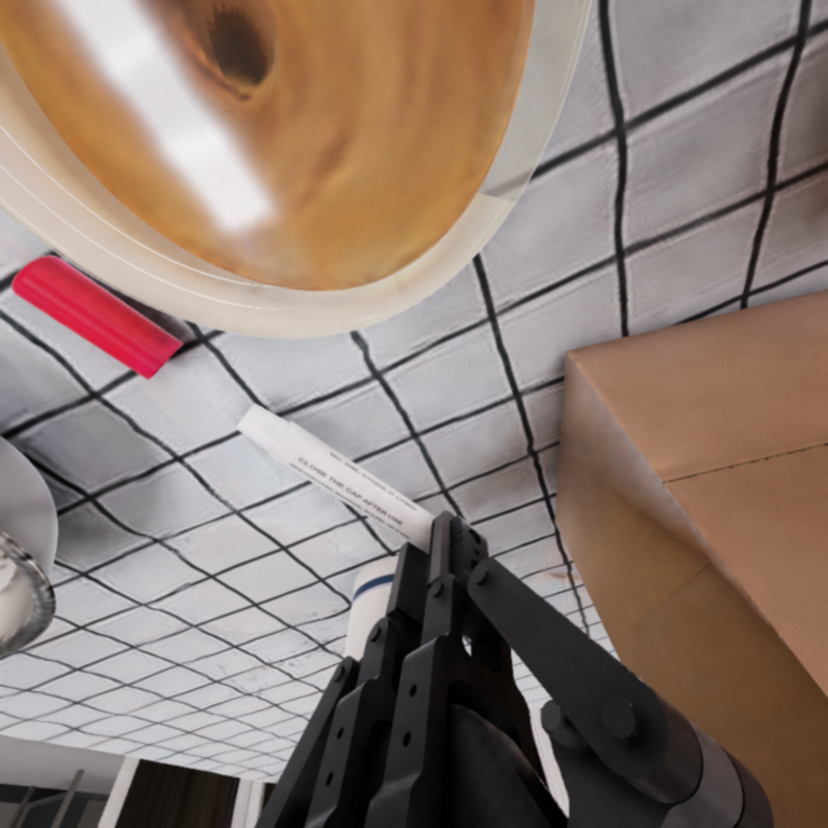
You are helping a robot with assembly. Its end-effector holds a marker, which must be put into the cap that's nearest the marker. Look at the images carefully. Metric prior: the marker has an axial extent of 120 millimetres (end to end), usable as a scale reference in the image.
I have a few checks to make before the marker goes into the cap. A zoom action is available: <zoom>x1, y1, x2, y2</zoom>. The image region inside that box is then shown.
<zoom>110, 270, 370, 530</zoom>
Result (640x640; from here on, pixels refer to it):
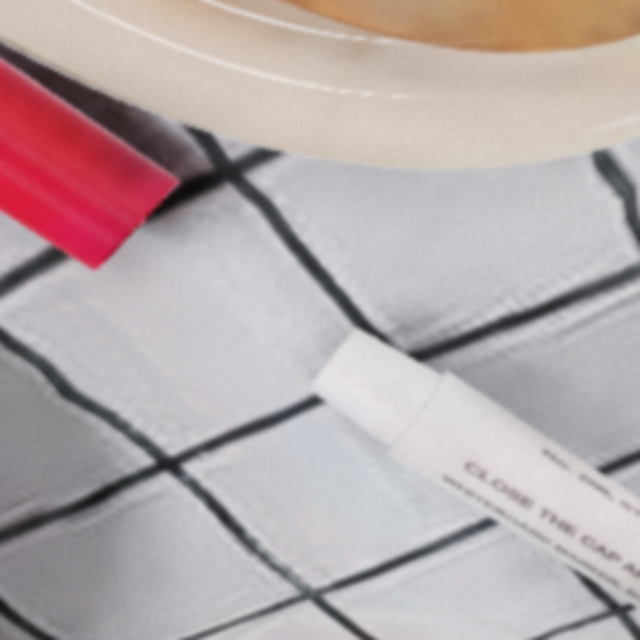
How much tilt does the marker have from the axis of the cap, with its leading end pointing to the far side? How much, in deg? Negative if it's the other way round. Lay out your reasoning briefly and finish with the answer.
If it were straight, the marker would be seen about 101° from end-on
It's seen about 87° from end-on
Its tail end leans 101 - 87 = 14° to the near side, so its leading end points to the far side
Answer: 14
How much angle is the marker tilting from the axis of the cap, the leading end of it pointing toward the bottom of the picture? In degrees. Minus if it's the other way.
1
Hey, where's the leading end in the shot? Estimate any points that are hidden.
(332, 357)
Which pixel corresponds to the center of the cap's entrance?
(138, 225)
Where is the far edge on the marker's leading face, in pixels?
(334, 358)
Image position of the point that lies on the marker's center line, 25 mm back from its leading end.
(478, 450)
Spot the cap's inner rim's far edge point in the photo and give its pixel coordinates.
(139, 226)
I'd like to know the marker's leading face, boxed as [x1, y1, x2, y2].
[307, 326, 356, 388]
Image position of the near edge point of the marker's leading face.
(330, 356)
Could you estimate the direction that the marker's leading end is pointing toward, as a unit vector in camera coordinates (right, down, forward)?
[-0.75, -0.58, -0.31]
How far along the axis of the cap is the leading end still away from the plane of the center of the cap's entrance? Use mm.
28.9 mm
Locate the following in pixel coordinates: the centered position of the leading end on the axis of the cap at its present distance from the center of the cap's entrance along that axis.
(327, 351)
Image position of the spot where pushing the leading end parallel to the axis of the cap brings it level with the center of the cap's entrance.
(136, 227)
